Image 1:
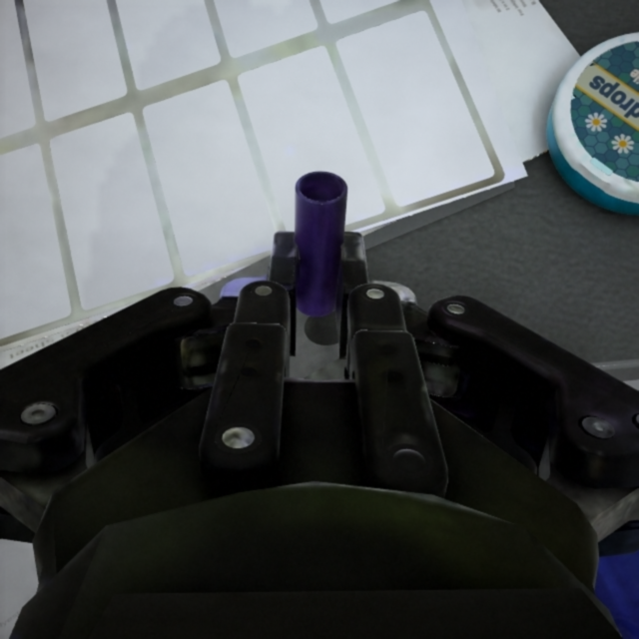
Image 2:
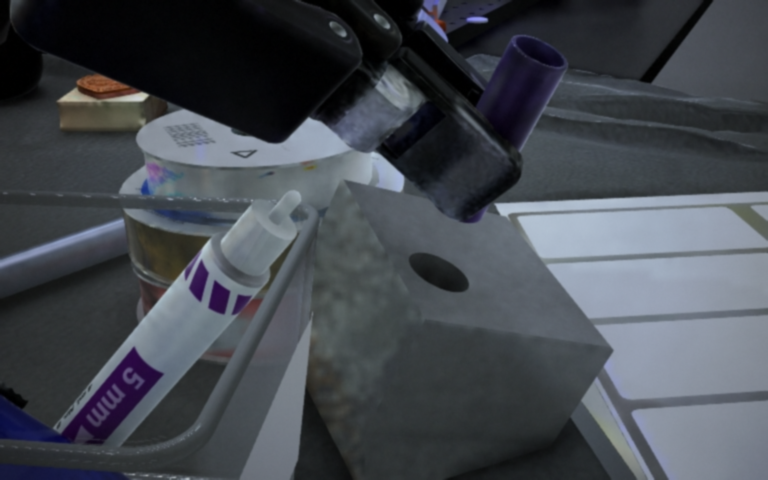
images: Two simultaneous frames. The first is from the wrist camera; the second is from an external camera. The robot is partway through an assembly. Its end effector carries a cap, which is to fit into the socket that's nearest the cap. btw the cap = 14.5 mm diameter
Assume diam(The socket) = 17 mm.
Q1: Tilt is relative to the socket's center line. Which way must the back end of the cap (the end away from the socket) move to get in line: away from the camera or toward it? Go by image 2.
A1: Away from the camera

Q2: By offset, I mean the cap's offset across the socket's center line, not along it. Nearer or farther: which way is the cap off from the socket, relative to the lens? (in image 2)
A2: Farther

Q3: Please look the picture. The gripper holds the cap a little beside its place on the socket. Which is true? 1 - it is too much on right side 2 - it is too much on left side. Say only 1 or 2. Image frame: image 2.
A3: 2

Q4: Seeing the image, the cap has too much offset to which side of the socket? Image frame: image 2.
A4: The left

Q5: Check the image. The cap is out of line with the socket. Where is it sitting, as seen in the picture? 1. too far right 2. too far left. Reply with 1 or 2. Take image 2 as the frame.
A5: 2
